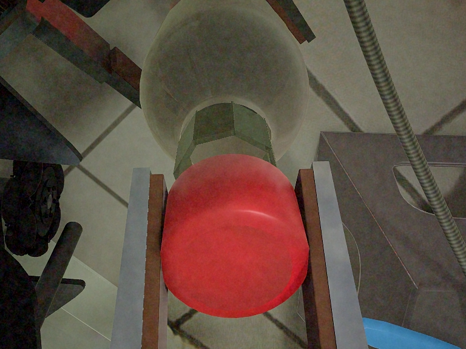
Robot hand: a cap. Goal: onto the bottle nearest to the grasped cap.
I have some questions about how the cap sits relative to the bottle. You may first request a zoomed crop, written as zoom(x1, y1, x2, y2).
zoom(110, 90, 320, 300)
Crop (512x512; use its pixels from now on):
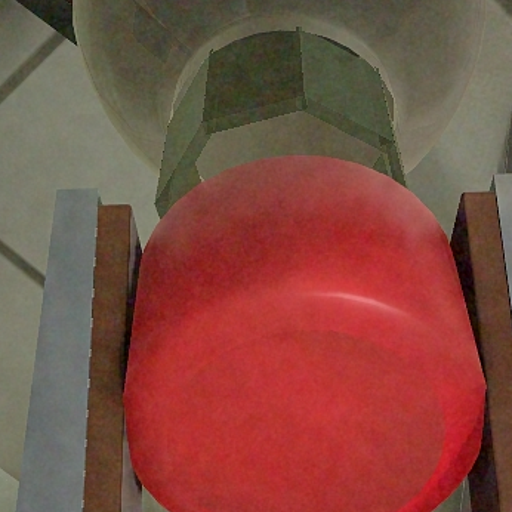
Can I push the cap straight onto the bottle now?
No. Tilt the cap's tail end 4° toward the viewer, pivoting on its leading end. Shift the cap 0.8 mm to the left and 6.3 mm toward the viewer. Then slide it straight on.
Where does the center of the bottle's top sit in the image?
[287, 218]
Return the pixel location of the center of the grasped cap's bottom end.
[296, 282]
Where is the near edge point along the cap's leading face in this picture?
[294, 148]
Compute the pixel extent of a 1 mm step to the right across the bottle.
10.1
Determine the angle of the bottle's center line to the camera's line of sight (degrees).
29
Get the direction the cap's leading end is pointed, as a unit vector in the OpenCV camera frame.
[-0.04, -0.53, 0.85]
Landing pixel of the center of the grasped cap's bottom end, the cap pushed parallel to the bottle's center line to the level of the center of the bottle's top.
[296, 273]
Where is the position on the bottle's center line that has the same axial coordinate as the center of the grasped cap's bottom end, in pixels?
[287, 227]
